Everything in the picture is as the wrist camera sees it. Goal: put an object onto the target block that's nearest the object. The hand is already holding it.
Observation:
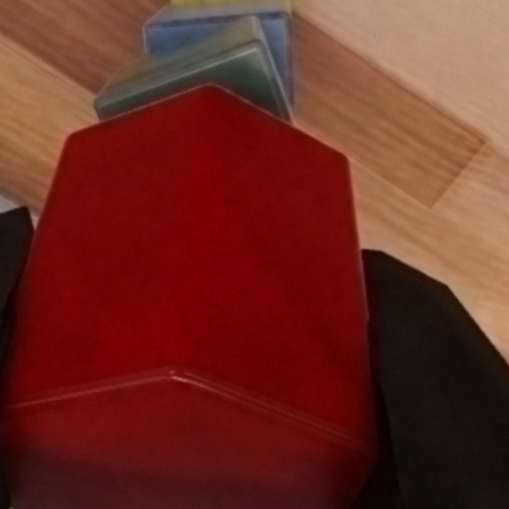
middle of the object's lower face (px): (202, 198)
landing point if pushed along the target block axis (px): (204, 161)
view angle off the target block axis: 18°

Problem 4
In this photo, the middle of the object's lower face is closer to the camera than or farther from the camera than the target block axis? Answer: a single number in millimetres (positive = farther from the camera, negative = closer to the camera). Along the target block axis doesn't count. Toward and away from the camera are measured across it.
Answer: +1.7

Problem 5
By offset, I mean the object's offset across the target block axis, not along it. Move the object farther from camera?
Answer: No
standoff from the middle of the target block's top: 15.9 mm
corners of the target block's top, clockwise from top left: (88, 101), (263, 37), (321, 200), (154, 255)
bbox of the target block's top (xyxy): [88, 37, 321, 255]
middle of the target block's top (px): (206, 151)
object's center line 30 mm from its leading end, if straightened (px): (197, 310)
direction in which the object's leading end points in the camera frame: [0.08, -0.65, 0.76]
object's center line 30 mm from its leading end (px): (191, 399)

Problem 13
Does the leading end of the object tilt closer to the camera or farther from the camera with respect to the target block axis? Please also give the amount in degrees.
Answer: closer, 25°

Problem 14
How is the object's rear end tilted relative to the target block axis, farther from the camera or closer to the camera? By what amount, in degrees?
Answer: farther, 25°
